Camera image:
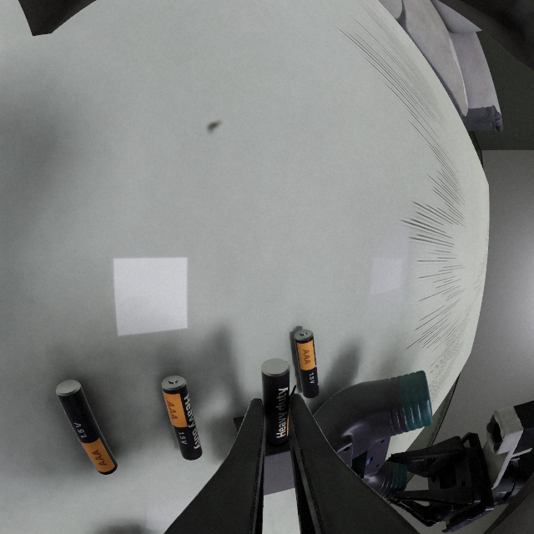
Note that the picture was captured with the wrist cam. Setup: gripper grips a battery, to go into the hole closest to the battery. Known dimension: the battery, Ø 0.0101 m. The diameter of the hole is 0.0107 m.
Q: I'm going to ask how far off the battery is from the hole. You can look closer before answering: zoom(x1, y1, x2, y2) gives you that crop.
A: zoom(210, 370, 310, 470)
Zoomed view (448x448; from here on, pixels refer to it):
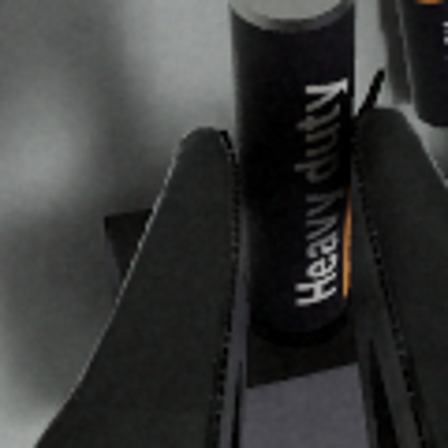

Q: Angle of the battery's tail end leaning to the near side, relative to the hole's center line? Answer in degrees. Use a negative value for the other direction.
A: +9

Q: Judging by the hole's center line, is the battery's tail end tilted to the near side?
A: yes

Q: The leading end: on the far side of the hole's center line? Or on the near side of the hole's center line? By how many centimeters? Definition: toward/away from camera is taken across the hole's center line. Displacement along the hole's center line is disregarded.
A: far side, 0.03 cm

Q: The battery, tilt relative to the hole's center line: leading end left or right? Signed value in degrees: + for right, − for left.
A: +1

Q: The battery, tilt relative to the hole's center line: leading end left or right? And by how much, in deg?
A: right, 1 deg
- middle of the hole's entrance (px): (297, 310)
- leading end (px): (297, 300)
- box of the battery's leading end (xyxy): [248, 264, 345, 339]
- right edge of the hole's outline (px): (350, 310)
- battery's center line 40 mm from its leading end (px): (292, 23)
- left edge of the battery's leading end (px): (248, 300)
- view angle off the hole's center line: 43 deg
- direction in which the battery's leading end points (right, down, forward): [0.03, 0.95, 0.32]
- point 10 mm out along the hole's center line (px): (297, 243)
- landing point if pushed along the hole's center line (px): (297, 309)
